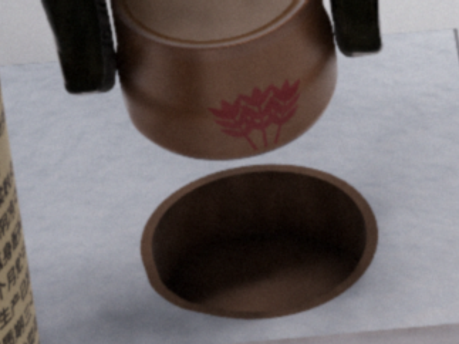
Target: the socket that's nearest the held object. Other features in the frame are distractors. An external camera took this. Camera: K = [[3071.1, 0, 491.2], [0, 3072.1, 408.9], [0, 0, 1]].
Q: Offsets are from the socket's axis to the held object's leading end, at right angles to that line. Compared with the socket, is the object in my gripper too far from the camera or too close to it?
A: It's too far from the camera.
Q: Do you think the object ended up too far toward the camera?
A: No
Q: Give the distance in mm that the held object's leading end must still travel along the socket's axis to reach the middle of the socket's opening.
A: 26.7 mm
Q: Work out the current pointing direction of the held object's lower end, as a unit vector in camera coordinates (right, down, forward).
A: [0.06, 0.66, 0.75]
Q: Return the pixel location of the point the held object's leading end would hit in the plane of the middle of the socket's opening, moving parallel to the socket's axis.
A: [243, 221]
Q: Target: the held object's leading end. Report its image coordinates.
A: [231, 89]
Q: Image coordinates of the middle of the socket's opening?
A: [258, 239]
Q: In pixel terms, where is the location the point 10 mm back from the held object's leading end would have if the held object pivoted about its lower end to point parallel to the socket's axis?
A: [226, 37]
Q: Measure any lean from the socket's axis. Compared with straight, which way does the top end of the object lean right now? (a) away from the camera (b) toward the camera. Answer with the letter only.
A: b
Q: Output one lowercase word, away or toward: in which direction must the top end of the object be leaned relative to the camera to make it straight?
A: away
